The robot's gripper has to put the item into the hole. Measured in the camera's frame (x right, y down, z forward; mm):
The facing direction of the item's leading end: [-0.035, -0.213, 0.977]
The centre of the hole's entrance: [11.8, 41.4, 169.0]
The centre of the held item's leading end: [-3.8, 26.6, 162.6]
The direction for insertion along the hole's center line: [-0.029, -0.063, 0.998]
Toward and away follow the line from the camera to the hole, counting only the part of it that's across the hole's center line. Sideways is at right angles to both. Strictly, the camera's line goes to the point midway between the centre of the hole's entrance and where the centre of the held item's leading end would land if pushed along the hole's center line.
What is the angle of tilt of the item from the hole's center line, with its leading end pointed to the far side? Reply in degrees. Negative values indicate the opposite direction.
-8.5
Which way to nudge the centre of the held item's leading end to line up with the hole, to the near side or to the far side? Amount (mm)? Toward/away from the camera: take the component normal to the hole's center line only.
18.0 mm to the far side
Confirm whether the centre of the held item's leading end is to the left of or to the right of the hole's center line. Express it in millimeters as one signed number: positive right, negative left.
-12.5
